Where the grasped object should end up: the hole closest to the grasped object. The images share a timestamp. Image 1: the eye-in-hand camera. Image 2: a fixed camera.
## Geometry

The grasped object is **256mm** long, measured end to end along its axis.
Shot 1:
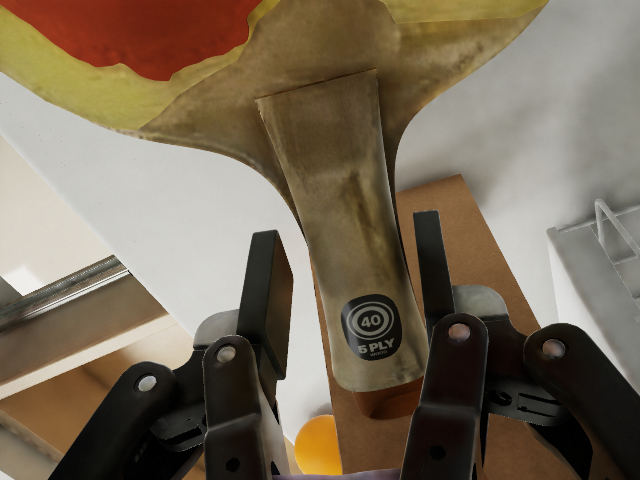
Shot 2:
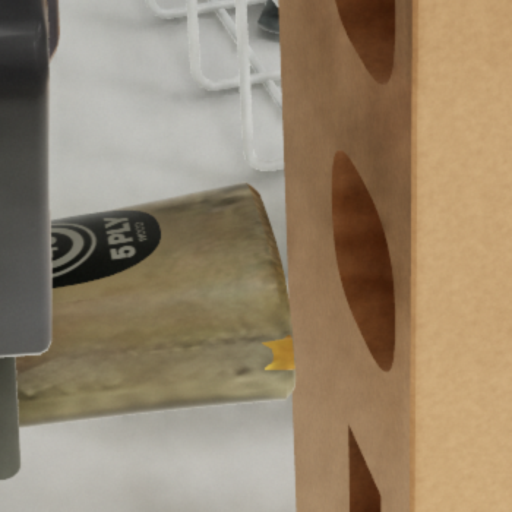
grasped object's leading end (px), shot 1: [382, 360]
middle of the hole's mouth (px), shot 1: [401, 381]
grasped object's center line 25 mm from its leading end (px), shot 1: [371, 307]
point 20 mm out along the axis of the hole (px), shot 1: [390, 345]
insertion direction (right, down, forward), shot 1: [0.27, 0.73, 0.63]
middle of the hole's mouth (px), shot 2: [362, 259]
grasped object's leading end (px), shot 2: [277, 288]
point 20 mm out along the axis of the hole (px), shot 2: [226, 280]
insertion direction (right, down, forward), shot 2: [0.97, -0.16, 0.16]
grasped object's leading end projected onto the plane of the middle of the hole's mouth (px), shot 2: [369, 273]
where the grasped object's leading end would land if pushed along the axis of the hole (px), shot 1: [390, 384]
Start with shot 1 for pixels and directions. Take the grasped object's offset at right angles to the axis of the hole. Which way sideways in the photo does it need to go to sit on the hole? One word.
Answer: right
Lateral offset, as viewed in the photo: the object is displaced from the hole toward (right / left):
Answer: Left
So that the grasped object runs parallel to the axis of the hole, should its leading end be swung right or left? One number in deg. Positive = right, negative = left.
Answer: 5
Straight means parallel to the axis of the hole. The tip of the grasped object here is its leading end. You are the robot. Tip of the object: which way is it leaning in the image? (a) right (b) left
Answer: b
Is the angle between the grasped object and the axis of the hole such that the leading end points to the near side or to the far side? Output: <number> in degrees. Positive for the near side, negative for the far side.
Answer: 2
